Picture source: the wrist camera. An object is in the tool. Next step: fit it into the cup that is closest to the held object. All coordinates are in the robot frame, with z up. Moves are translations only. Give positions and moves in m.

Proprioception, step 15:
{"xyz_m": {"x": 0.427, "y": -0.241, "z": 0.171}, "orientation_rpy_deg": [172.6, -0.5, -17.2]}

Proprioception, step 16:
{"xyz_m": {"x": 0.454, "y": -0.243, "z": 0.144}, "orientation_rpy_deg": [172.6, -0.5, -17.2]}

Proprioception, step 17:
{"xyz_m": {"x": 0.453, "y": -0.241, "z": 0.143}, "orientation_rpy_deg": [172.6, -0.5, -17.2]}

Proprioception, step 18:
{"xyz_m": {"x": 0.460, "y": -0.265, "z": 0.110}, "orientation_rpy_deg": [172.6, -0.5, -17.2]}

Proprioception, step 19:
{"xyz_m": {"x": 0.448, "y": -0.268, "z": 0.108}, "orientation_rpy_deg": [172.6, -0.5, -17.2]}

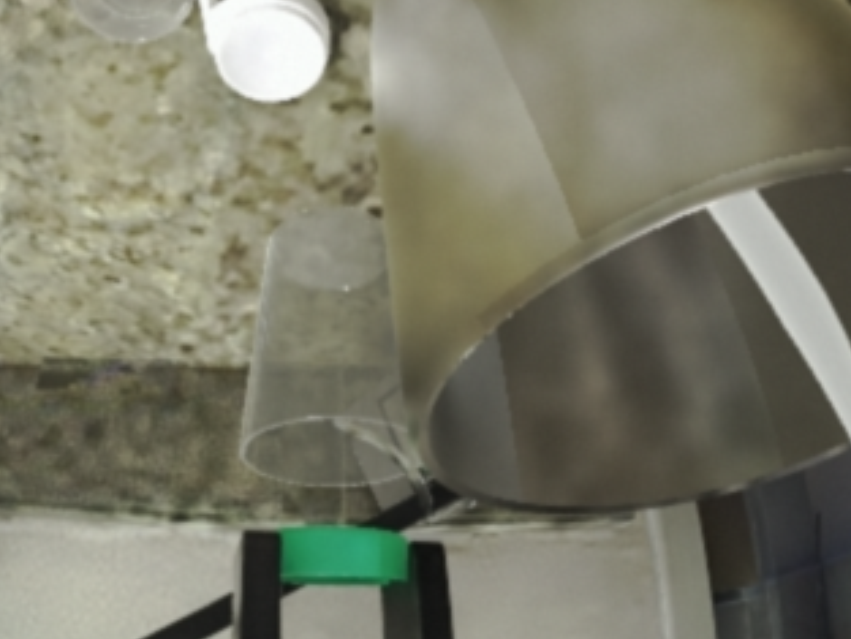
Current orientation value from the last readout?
[172.6, -0.5, -17.2]
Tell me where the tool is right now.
{"x": 0.448, "y": -0.268, "z": 0.108}
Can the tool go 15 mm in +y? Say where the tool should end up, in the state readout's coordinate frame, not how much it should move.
{"x": 0.448, "y": -0.253, "z": 0.108}
